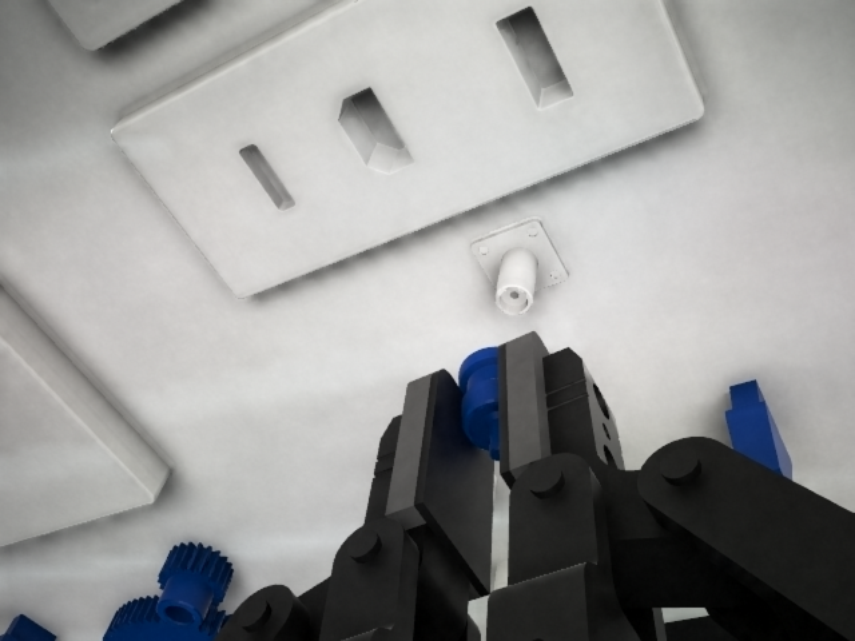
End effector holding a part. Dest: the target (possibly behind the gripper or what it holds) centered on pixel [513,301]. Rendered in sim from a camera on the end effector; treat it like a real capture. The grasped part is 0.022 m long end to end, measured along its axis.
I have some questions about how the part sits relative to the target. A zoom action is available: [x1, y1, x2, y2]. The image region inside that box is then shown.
[360, 190, 670, 500]
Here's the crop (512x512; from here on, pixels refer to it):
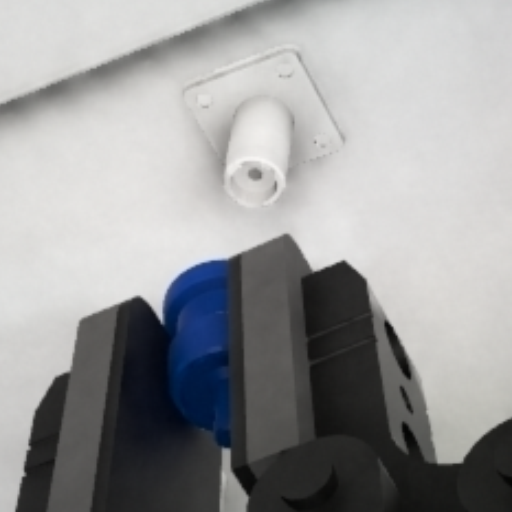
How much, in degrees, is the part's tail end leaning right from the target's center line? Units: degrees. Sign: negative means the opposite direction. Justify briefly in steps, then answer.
Leading end at (224, 304)
10 mm back along its center line: (227, 363)
If it were straight, that would be at (214, 363)
The difference has a component of 12.8 px right
At about 9.05 px/mm, that's 12.8 / 9.05 = 1.4 mm
Its tail end leans asin(1.4 / 10) = 8° that way, so its leading end points left
Answer: 8
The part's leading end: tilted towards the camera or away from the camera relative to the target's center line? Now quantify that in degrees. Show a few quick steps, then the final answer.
Leading end at (224, 304)
10 mm back along its center line: (227, 363)
If it were straight, that would be at (214, 363)
The difference has a component of 1.6 px towards the camera
At about 6.59 px/mm, that's 1.6 / 6.59 = 0.2 mm
Its tail end leans asin(0.2 / 10) = 1° that way, so its leading end points away from the camera
Answer: Away, 1°
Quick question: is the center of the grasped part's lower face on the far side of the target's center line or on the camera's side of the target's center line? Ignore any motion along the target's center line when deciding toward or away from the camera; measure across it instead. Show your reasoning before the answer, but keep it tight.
Leading end at (224, 304), target at (253, 184)
Gap along the axis ≈ 29.3 mm
Pushed straight on, it lands at (248, 158)
Its miss has a component of 25.2 px towards the camera
Scale that way ≈ 6.15 px/mm
Offset = 25.2 / 6.15 = 4.1 mm
Answer: Camera's side
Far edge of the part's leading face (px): (217, 349)
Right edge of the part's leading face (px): (284, 308)
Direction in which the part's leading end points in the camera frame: [0.02, -0.60, 0.80]
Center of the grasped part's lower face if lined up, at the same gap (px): (230, 331)
